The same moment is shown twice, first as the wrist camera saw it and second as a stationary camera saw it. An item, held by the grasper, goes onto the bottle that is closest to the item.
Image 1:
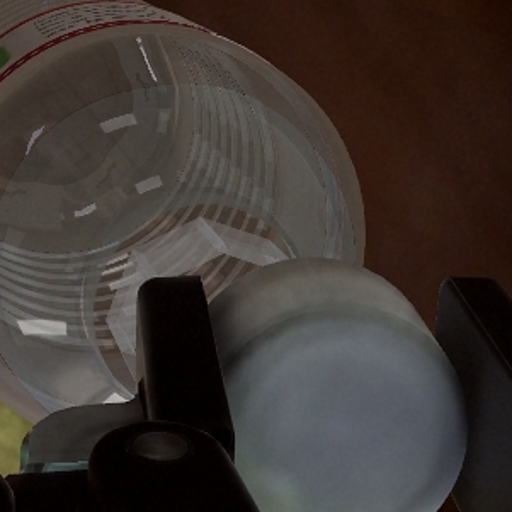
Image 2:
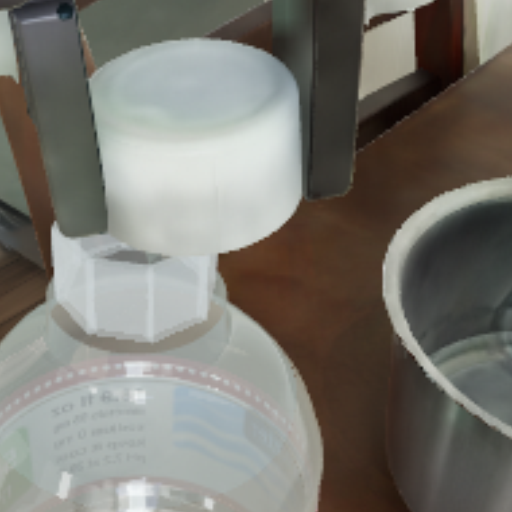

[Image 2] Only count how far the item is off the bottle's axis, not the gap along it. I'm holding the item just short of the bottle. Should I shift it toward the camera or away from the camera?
I should shift it away from the camera.

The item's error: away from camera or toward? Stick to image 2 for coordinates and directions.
Toward the camera.

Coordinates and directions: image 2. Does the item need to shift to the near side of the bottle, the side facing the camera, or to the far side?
far

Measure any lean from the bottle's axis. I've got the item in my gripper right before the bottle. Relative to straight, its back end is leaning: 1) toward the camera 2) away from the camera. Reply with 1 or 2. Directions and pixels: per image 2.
1

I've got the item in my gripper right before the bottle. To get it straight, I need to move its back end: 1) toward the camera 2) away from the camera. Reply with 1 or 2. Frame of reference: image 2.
2

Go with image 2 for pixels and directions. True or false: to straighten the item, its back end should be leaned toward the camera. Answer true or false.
false

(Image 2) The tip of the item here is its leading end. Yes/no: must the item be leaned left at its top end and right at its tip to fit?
no

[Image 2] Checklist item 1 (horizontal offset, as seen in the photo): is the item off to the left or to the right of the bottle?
Right

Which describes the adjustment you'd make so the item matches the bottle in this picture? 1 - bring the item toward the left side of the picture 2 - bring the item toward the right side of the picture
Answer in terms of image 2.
1

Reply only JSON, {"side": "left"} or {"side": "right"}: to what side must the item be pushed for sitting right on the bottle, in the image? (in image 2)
{"side": "left"}
